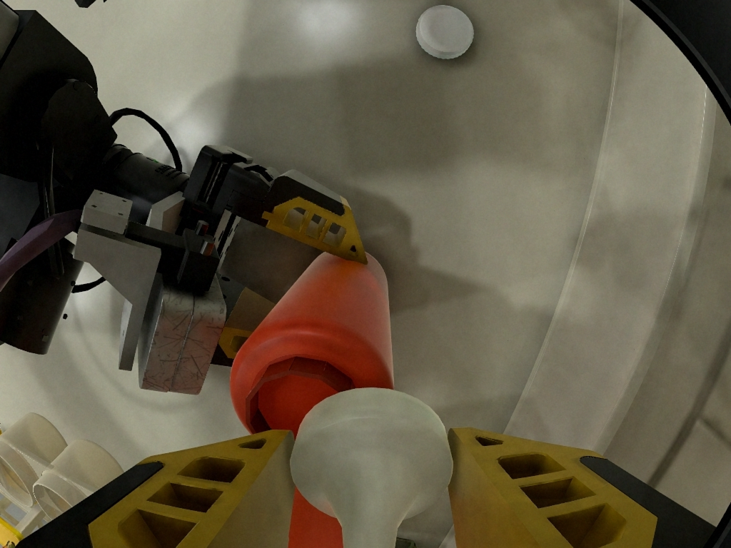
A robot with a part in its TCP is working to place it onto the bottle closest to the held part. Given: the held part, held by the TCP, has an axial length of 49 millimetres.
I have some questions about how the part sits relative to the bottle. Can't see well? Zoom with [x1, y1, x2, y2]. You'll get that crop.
[170, 178, 540, 548]
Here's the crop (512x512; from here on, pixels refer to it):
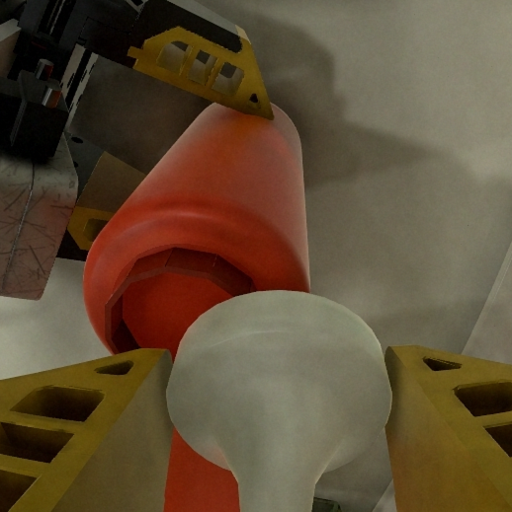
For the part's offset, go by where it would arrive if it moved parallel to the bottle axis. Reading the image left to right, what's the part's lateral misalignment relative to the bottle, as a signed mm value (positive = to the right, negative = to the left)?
+20.4 mm
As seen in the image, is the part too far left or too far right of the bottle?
Too far right
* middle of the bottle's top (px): [182, 339]
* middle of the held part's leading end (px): [279, 372]
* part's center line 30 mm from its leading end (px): [276, 494]
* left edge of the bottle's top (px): [102, 321]
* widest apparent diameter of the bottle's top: 164 px
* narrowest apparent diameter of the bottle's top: 126 px
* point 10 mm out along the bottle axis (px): [172, 368]
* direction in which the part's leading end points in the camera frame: [0.03, -0.26, 0.97]
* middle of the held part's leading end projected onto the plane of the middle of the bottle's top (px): [280, 349]
